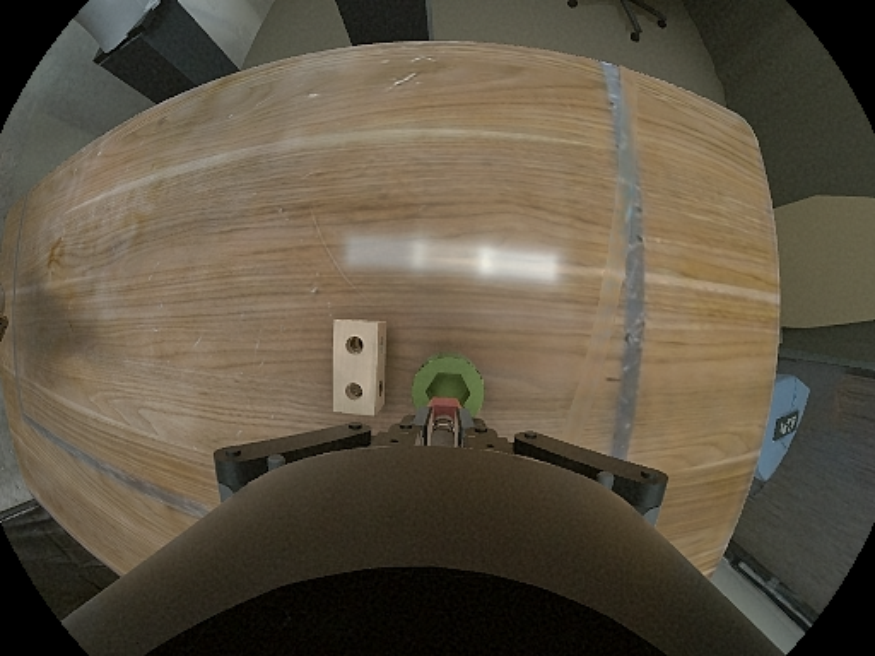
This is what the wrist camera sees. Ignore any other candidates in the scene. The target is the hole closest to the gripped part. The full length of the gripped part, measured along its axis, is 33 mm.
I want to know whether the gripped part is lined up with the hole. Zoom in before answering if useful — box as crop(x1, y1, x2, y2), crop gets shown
crop(350, 340, 530, 520)
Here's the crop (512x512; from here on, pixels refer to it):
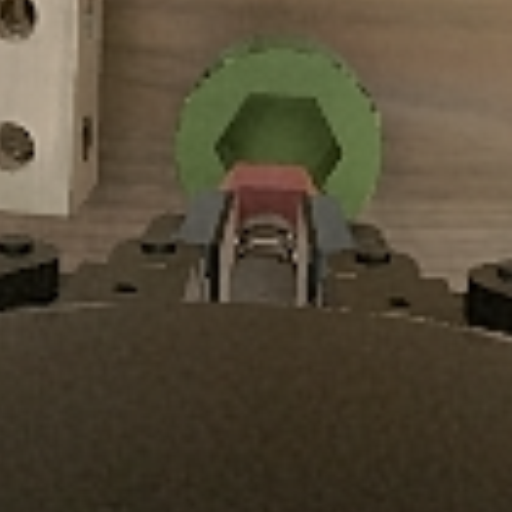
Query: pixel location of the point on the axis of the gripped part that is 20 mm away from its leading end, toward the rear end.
(264, 260)
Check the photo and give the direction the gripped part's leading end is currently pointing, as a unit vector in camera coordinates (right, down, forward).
[0.04, -0.13, 0.99]
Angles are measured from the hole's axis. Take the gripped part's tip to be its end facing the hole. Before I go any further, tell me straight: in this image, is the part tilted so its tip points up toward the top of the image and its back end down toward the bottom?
Yes
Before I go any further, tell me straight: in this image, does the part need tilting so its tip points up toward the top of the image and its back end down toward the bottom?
No
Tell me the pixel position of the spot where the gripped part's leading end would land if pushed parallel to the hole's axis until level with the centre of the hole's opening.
(268, 186)
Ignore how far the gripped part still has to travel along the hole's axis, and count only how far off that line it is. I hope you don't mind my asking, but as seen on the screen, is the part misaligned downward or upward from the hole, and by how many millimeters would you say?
Downward, 8.0 mm
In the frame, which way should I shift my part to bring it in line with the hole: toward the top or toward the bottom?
top
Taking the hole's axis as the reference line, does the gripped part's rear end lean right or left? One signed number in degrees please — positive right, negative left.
-0.5
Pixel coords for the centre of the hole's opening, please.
(278, 151)
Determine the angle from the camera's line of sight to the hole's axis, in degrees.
13.5
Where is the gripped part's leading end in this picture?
(267, 217)
